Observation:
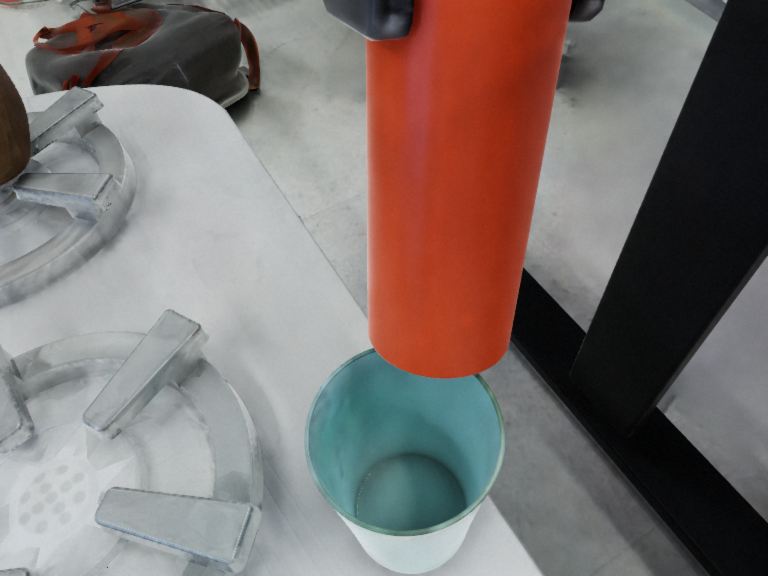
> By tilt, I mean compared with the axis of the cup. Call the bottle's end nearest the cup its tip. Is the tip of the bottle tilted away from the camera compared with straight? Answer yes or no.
no
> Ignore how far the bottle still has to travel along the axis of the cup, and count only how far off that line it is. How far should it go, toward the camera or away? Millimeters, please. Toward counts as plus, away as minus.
+20.6 mm
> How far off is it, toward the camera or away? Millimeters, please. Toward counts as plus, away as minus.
-20.6 mm
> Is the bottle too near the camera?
No
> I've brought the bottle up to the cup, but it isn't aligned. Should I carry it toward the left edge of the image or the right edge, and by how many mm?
The left edge, 8.7 mm
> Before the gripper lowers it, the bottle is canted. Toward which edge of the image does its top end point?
Right
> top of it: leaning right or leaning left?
right
